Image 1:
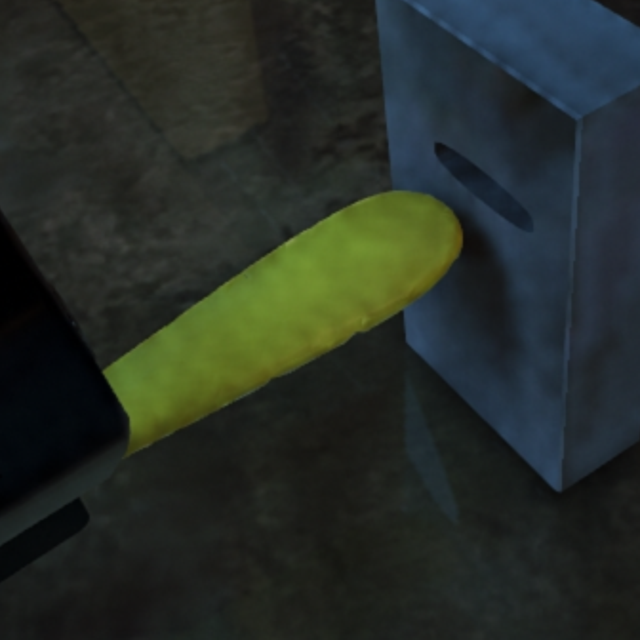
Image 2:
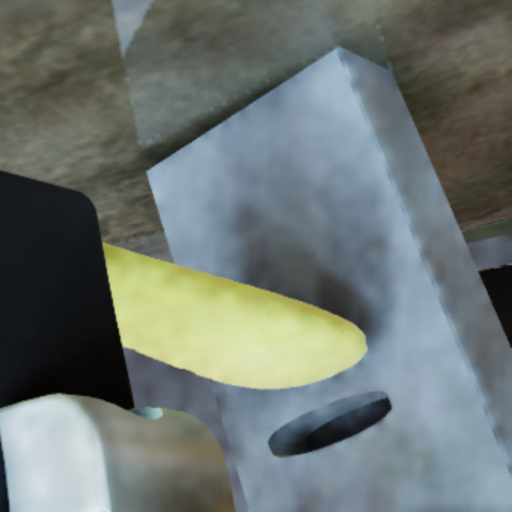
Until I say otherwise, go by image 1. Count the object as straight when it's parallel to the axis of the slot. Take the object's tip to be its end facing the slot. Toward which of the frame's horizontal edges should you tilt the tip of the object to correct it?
Toward the bottom edge
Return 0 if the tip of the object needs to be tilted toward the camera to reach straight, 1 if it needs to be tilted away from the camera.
1
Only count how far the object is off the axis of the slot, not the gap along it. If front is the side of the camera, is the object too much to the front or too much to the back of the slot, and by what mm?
Too much to the back, 9.2 mm.
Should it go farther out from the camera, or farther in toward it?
Farther in toward the camera, 9.2 mm.
